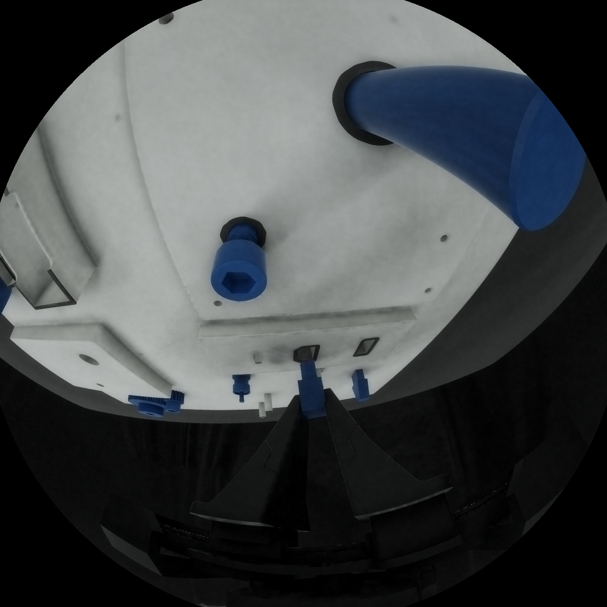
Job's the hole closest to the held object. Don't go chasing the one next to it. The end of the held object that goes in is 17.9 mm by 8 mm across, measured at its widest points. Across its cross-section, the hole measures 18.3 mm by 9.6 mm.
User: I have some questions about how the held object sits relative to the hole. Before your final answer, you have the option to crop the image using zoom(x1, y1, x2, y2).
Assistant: zoom(260, 330, 370, 440)
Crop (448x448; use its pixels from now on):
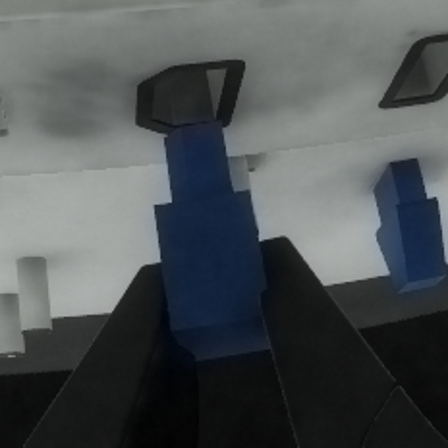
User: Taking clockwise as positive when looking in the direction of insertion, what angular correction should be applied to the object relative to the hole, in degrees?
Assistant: 8°
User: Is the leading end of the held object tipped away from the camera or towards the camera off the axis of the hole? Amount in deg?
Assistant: Away, 3°
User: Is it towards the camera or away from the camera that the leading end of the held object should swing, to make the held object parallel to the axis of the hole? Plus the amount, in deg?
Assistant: Towards, 3°
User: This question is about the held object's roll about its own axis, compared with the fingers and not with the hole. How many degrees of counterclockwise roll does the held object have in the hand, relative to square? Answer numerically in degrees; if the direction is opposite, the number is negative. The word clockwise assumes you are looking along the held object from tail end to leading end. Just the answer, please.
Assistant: -7
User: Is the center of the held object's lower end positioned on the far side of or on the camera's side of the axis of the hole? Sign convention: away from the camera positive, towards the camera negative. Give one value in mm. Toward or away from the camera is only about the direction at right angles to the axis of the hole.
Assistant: +1.7
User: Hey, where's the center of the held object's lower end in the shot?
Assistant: [197, 151]
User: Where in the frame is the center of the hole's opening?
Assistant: [187, 101]
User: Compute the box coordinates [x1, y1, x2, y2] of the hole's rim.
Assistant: [152, 69, 225, 127]
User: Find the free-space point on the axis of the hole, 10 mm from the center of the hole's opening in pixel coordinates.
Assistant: [197, 167]
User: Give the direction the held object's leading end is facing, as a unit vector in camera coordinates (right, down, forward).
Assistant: [-0.13, -0.75, 0.65]
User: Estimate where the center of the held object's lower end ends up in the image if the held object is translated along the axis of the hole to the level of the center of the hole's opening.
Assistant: [190, 105]
